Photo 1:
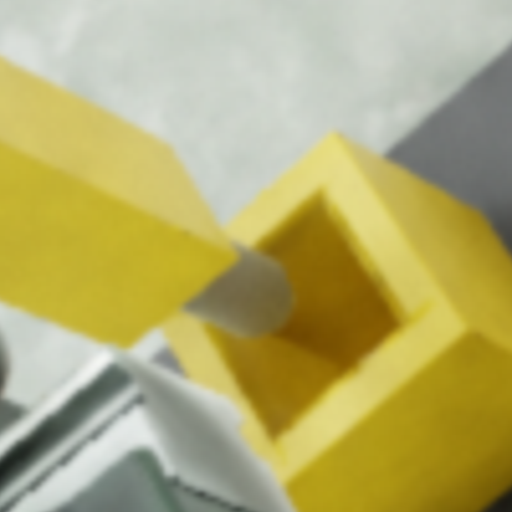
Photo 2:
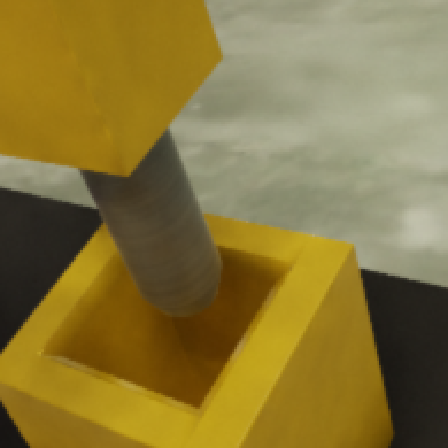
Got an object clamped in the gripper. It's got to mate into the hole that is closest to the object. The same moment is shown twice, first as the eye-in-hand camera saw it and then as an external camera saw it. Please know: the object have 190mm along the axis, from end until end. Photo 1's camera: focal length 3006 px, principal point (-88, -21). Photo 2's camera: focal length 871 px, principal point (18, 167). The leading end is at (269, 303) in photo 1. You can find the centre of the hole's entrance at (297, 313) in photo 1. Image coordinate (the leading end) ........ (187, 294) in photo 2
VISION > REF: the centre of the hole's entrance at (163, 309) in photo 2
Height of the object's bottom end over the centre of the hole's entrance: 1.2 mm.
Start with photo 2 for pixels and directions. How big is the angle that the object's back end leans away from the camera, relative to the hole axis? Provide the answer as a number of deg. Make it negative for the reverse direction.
1
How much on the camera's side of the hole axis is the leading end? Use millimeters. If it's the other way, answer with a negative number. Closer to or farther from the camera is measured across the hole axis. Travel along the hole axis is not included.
0.4
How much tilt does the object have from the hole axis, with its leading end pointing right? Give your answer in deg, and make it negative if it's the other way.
2
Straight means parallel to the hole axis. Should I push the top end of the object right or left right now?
Right
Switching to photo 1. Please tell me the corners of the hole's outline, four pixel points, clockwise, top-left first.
(194, 303), (321, 192), (407, 323), (274, 436)
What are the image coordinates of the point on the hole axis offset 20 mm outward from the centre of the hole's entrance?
(183, 259)
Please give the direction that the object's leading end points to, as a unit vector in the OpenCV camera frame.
[0.58, 0.31, 0.75]
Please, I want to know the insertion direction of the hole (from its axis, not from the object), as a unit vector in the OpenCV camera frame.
[0.61, 0.32, 0.73]
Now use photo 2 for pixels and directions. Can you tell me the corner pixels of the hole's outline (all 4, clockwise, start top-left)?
(136, 230), (286, 266), (198, 410), (44, 351)
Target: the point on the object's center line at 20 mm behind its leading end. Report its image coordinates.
(114, 127)
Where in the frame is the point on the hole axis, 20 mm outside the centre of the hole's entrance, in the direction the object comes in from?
(97, 147)
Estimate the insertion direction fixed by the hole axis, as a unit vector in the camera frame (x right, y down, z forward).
[0.36, 0.75, 0.56]
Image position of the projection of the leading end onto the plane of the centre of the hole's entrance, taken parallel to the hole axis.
(191, 303)
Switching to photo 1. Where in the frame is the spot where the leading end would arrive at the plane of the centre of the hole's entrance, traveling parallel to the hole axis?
(275, 306)
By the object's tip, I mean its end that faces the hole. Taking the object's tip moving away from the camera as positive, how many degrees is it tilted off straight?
2°
